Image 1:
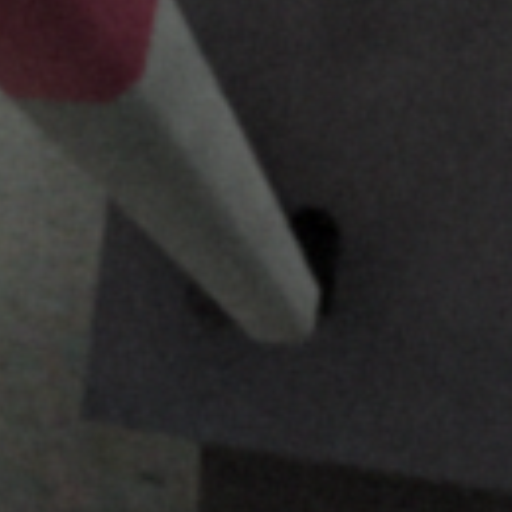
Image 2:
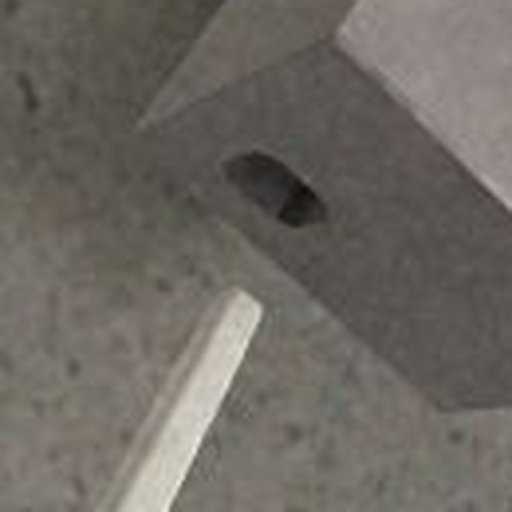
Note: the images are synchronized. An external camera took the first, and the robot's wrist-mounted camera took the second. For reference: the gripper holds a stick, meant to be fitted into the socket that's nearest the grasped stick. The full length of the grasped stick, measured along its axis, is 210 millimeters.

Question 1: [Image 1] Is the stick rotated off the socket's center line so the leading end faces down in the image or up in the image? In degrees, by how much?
16 degrees down
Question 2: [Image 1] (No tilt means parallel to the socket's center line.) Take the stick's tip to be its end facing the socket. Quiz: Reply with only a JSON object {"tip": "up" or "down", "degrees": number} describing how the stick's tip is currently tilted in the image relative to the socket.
{"tip": "down", "degrees": 16}
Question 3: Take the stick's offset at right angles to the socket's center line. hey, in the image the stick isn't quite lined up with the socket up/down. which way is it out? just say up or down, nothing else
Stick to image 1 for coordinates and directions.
down
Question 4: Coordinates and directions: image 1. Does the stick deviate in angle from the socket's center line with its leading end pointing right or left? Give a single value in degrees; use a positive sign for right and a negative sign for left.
-1
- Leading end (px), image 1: (283, 310)
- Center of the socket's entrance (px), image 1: (261, 266)
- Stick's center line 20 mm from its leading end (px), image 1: (214, 213)
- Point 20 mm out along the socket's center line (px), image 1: (188, 269)
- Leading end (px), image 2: (241, 299)
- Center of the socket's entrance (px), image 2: (275, 190)
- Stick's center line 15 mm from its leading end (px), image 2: (186, 405)
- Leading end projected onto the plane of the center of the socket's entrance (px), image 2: (293, 219)
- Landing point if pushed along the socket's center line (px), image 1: (312, 303)
